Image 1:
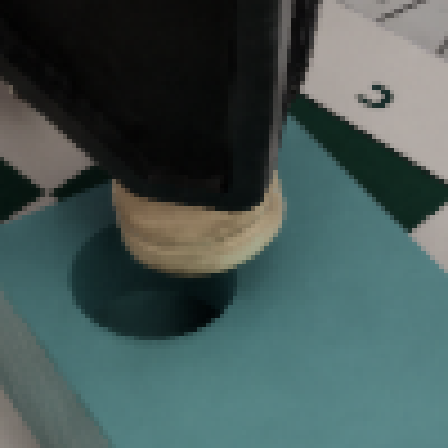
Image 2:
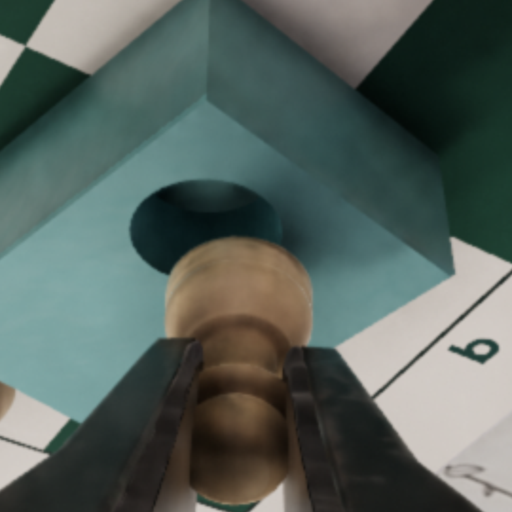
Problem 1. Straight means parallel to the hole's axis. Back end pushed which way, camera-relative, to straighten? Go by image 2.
Away from the camera.
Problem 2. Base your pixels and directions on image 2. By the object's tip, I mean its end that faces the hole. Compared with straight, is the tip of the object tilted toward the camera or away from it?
The tip is tilted 10° away from the camera.
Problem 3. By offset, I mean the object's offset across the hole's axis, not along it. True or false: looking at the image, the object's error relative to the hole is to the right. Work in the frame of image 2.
True
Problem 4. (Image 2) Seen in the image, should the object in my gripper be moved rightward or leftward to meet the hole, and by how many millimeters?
Leftward, 3.9 mm
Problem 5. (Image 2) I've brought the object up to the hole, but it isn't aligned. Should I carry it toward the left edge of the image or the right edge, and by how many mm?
The left edge, 3.9 mm
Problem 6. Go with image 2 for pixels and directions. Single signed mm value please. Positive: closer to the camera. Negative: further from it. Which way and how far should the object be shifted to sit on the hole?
4.1
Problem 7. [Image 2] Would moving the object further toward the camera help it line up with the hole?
Yes
